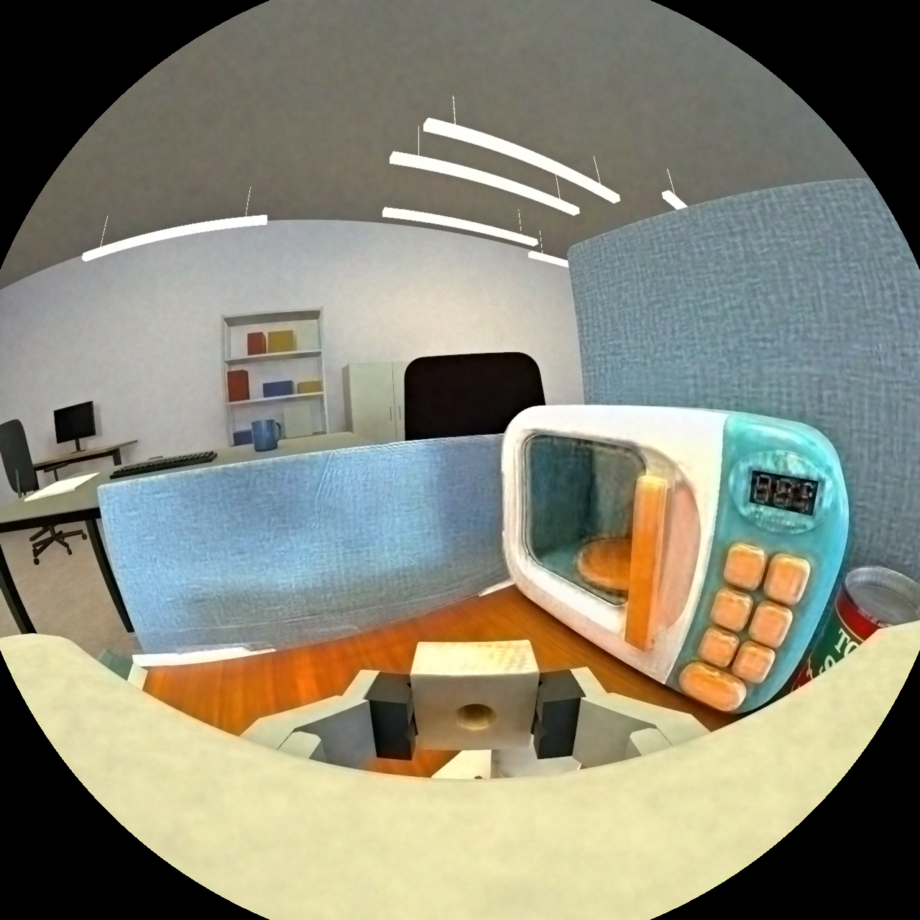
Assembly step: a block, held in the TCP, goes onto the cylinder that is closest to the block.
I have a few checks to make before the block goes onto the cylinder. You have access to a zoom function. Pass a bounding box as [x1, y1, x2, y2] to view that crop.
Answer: [320, 550, 650, 880]
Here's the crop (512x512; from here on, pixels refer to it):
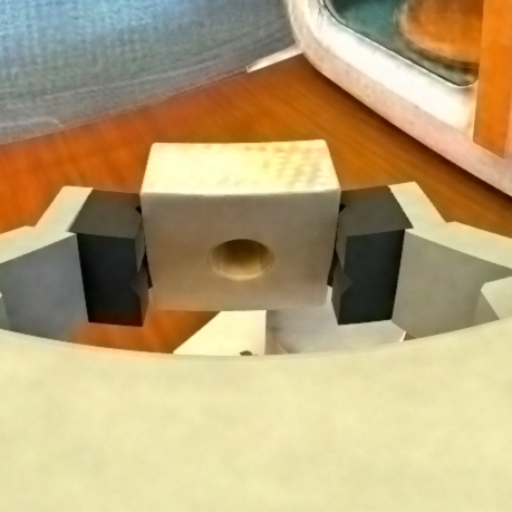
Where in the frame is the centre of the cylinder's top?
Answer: [339, 310]
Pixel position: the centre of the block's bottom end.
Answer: [239, 283]
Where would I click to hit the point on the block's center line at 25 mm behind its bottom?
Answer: [239, 185]
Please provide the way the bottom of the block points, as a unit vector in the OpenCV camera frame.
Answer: [0.02, 1.00, 0.06]
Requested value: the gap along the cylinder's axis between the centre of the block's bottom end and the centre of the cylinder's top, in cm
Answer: 1.4 cm
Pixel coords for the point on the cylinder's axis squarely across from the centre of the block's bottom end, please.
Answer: [346, 276]
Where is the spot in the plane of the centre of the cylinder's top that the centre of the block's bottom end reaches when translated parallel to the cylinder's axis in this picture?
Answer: [240, 317]
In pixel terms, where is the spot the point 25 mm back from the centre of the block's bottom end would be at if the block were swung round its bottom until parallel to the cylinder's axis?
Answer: [236, 200]
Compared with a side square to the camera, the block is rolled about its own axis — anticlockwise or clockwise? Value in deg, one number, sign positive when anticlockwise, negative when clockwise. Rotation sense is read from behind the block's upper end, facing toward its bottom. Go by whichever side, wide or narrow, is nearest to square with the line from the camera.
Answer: 1
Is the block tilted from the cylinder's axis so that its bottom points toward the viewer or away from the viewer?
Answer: Toward
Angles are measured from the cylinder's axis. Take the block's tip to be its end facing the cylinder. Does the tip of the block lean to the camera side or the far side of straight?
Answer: It leans to the camera side, by 8°.
